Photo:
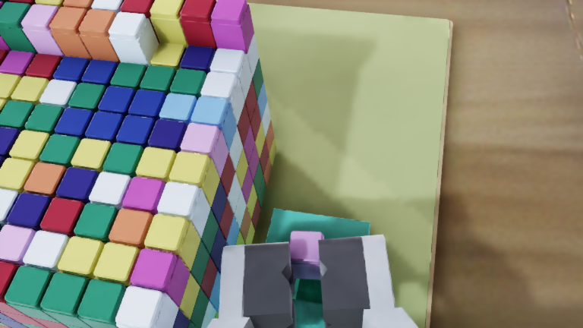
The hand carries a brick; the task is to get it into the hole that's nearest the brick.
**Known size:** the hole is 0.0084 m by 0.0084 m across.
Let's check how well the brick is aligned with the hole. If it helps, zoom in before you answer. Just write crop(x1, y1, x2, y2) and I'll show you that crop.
crop(270, 228, 370, 328)
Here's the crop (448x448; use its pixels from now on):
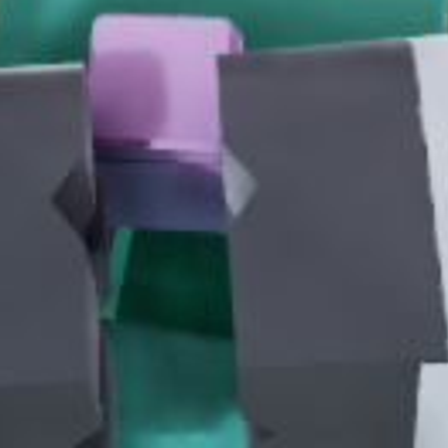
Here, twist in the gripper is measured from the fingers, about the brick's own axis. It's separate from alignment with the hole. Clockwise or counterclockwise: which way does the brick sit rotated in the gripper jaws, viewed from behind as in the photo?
Clockwise
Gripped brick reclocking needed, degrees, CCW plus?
+7°
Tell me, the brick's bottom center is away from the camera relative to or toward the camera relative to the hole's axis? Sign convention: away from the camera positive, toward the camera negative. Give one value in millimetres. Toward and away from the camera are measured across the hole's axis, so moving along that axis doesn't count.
3
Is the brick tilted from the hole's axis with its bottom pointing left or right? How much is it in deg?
0 deg
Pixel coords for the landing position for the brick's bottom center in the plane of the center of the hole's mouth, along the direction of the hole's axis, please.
(179, 209)
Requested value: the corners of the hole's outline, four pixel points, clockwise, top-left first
(126, 177), (270, 201), (246, 343), (97, 317)
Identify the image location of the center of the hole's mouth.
(185, 258)
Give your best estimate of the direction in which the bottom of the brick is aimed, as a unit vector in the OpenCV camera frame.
[0.08, 0.54, 0.84]
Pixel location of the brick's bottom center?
(172, 163)
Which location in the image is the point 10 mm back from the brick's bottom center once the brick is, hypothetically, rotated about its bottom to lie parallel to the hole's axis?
(161, 92)
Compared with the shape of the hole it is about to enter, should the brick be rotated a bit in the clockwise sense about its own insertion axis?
Yes
